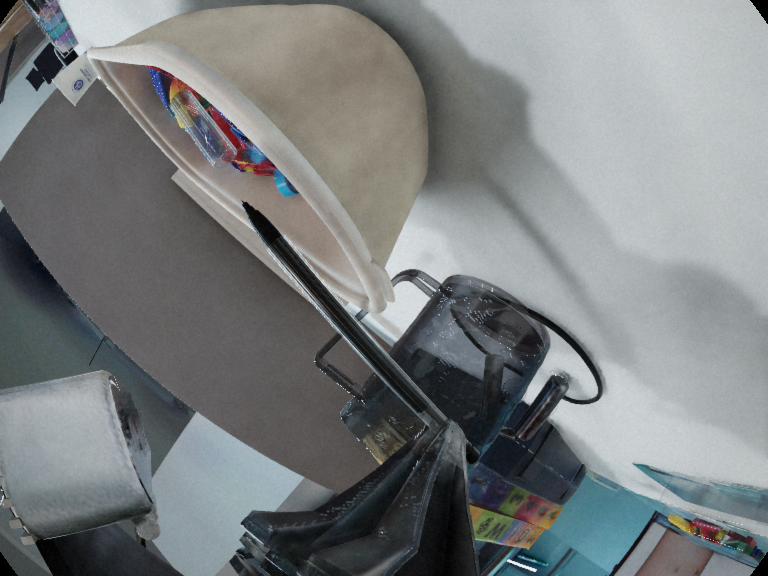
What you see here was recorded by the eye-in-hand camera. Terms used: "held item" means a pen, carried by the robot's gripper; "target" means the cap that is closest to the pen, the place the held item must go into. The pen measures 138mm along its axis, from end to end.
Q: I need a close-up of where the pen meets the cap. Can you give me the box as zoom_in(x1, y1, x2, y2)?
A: zoom_in(160, 130, 320, 290)
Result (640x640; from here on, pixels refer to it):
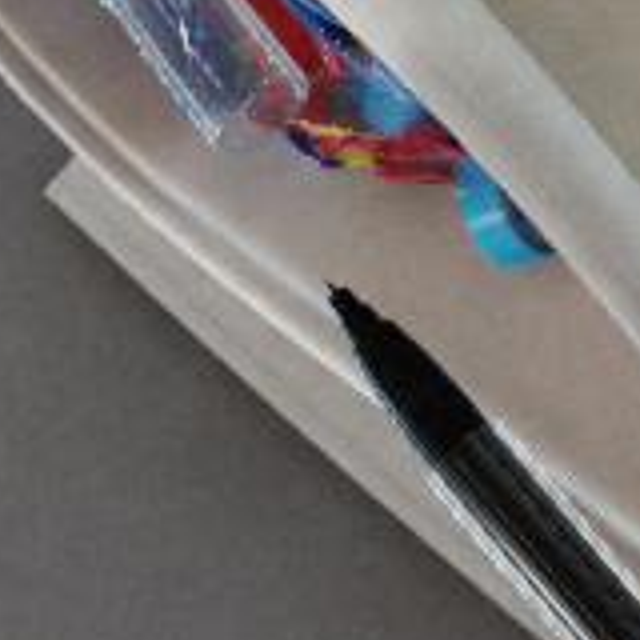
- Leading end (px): (324, 278)
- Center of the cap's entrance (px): (262, 116)
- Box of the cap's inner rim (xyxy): [224, 82, 300, 149]
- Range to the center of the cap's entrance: 12.1 cm
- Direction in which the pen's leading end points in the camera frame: [-0.63, -0.75, -0.17]
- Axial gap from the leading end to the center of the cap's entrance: 0.016 m
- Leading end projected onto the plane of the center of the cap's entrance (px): (224, 147)
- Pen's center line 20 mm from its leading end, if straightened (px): (463, 453)
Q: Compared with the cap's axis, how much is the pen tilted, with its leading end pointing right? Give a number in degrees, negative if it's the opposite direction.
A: -1
